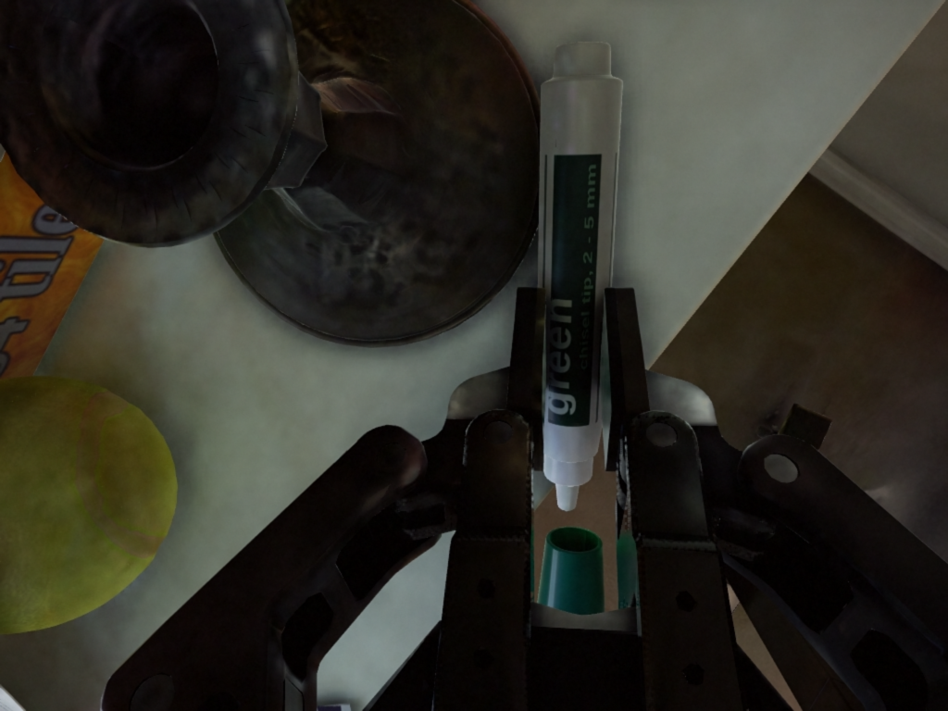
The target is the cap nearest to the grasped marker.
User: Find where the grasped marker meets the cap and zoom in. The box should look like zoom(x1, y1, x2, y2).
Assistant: zoom(480, 390, 670, 580)
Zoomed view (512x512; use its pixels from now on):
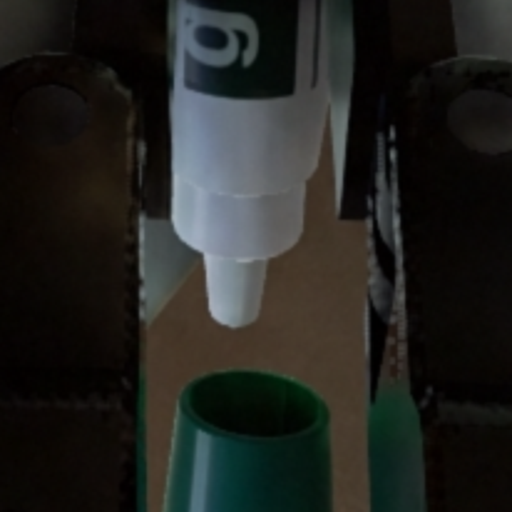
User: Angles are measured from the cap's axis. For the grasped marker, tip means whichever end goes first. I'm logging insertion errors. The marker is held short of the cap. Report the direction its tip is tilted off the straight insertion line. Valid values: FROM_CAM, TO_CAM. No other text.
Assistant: FROM_CAM
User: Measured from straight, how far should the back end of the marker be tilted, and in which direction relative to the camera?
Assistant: 10.5°, away from the camera
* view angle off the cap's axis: 62.3°
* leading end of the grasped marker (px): x=233, y=328
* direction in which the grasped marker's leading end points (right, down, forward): [0.03, 0.93, 0.36]
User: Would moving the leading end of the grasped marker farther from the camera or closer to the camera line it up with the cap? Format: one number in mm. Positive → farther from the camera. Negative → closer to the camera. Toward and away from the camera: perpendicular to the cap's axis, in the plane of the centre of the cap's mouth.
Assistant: -5.0
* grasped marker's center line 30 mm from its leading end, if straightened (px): x=247, y=46
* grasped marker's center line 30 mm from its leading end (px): x=243, y=66
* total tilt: 10.6°
